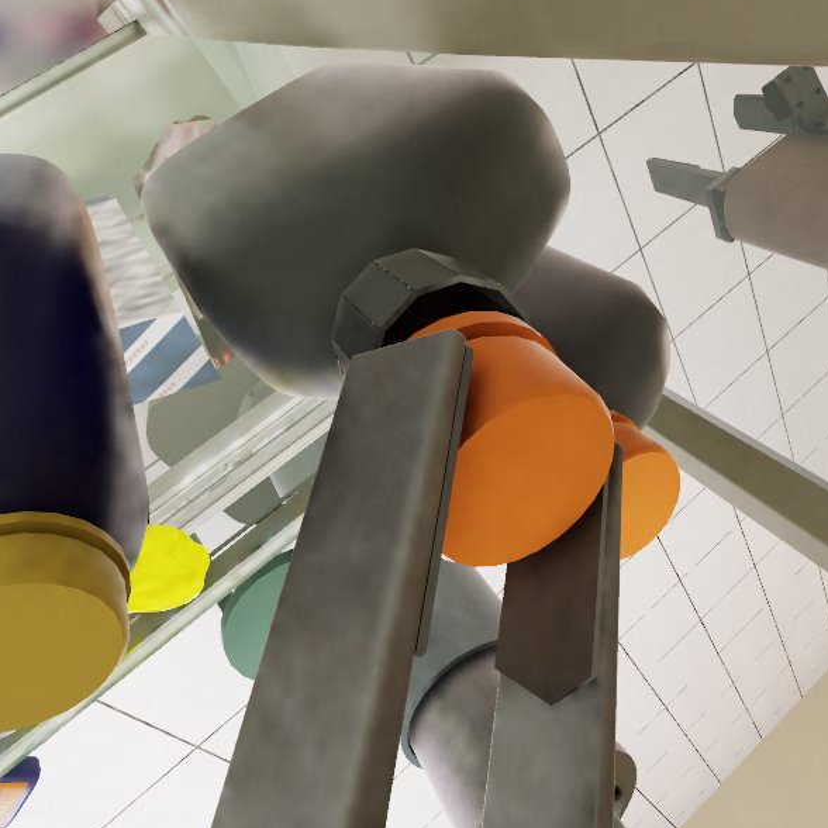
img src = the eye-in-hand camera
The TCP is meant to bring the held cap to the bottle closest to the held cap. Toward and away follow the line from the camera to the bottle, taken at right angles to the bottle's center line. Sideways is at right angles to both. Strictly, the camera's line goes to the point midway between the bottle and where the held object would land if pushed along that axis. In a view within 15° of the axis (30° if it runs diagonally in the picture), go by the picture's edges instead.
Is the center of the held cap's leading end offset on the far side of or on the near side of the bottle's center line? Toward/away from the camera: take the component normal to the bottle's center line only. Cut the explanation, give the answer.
Far side
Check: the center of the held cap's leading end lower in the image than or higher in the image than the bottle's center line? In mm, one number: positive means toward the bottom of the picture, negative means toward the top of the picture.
6.0
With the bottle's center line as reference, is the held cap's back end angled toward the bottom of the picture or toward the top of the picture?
Down
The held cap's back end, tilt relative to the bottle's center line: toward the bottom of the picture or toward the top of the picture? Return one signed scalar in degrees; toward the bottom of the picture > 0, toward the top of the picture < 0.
6
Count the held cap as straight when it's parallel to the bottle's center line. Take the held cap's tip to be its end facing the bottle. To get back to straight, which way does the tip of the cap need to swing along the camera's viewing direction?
Away from the camera
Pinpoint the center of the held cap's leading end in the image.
(462, 407)
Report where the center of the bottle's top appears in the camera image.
(456, 366)
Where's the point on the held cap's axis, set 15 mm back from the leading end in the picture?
(495, 446)
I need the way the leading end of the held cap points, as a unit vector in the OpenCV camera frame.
[-0.53, -0.52, 0.67]
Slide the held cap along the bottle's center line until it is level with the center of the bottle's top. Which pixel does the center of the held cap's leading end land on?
(452, 397)
